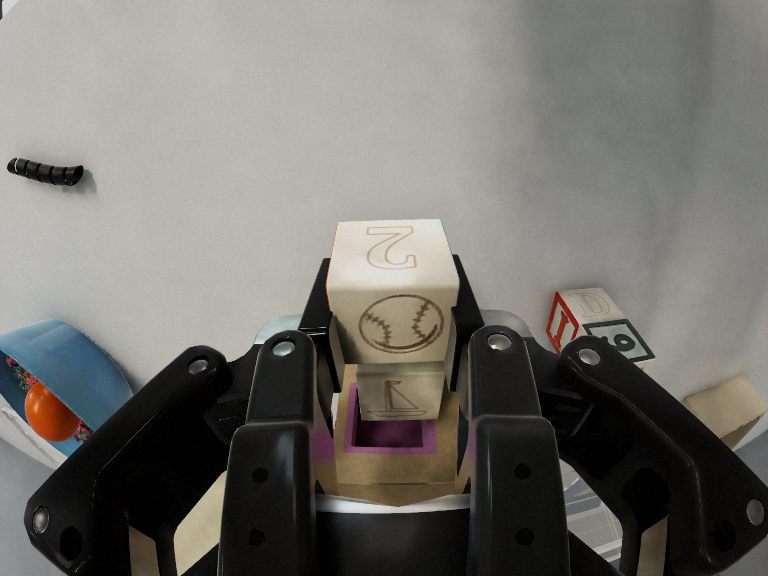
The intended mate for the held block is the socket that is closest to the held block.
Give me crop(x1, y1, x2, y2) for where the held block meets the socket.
crop(140, 130, 520, 510)
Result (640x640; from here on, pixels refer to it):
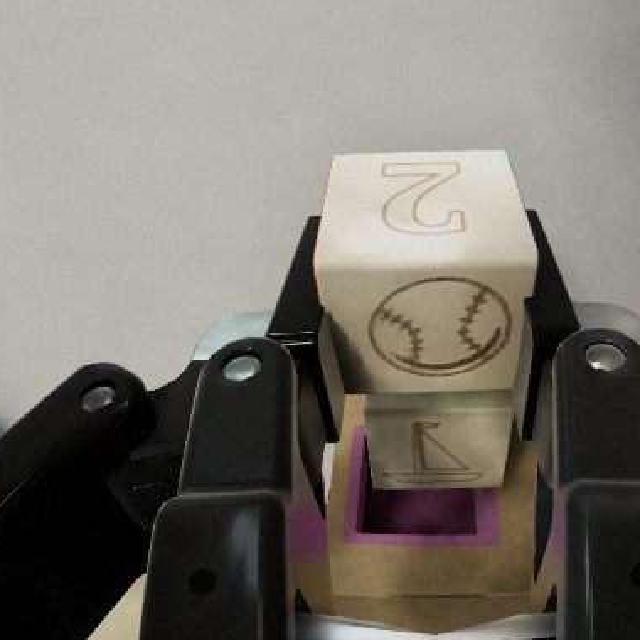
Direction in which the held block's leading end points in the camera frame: [0.03, 0.76, 0.65]
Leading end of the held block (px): [425, 331]
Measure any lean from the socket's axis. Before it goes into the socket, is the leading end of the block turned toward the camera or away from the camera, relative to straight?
away
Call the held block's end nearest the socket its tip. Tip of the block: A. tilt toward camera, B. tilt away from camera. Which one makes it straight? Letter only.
A
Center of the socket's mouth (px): [421, 482]
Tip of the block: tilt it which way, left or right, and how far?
2° to the left
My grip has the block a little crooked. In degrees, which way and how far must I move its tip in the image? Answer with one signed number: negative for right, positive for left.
2°
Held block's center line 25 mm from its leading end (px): [423, 221]
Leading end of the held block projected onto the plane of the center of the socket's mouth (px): [418, 490]
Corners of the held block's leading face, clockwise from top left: [348, 280], [495, 275], [517, 393], [337, 399]
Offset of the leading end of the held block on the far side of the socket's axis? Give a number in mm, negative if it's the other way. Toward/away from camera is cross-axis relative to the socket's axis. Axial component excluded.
-2.4
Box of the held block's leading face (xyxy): [337, 275, 517, 399]
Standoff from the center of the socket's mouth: 52.3 mm
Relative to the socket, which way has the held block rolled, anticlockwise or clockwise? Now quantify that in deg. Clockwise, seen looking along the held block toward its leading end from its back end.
Anticlockwise, 2°
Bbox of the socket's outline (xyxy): [355, 434, 487, 534]
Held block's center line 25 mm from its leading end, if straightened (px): [429, 211]
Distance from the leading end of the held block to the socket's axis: 2.5 mm
